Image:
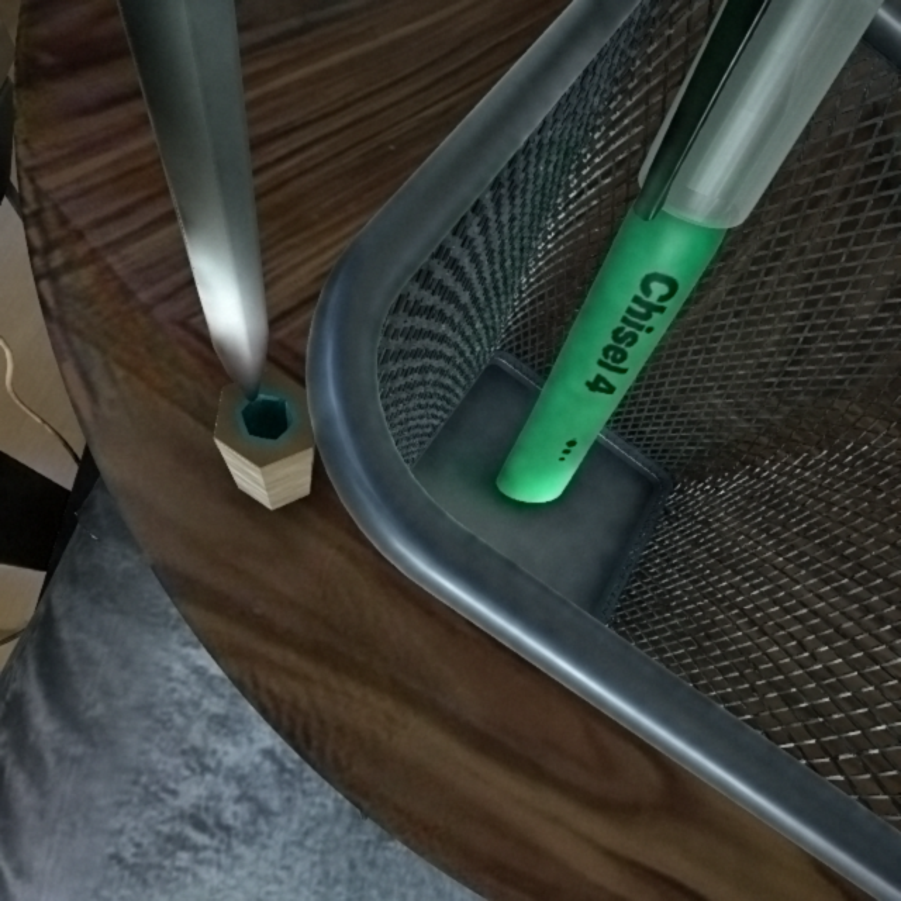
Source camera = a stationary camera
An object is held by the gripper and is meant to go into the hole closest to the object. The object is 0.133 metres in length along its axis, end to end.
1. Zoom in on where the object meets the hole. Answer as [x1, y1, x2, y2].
[160, 300, 320, 460]
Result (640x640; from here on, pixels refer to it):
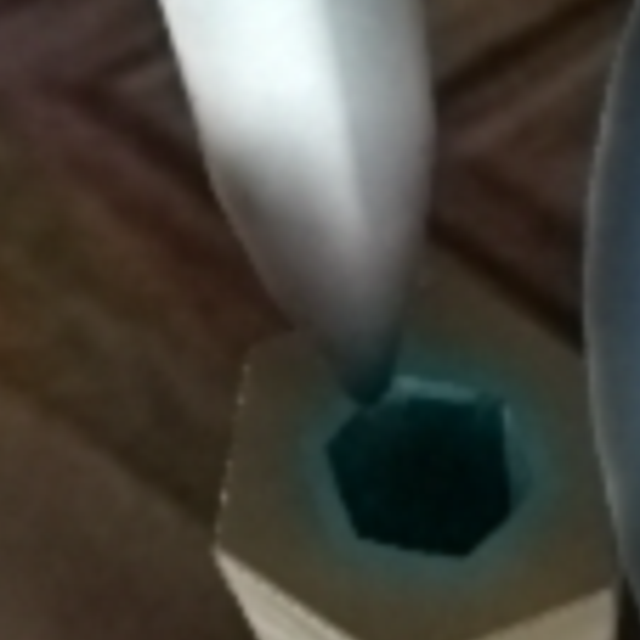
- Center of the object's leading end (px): (367, 396)
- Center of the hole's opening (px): (431, 466)
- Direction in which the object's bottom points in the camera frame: [-0.24, 0.37, 0.90]
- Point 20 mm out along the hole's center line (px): (400, 293)
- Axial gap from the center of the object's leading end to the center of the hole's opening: 2.2 mm
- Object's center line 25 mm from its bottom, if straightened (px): (307, 140)
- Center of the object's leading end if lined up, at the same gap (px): (428, 450)
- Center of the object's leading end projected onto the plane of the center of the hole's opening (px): (372, 413)

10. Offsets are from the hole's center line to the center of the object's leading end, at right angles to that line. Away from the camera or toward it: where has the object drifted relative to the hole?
Away from it

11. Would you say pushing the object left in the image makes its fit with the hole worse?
Yes

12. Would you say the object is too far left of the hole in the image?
Yes

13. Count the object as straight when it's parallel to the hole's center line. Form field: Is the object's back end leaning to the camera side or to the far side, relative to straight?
The back end leans 5° to the far side.

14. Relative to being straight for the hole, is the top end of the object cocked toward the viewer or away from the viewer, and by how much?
Away from the viewer, 5°
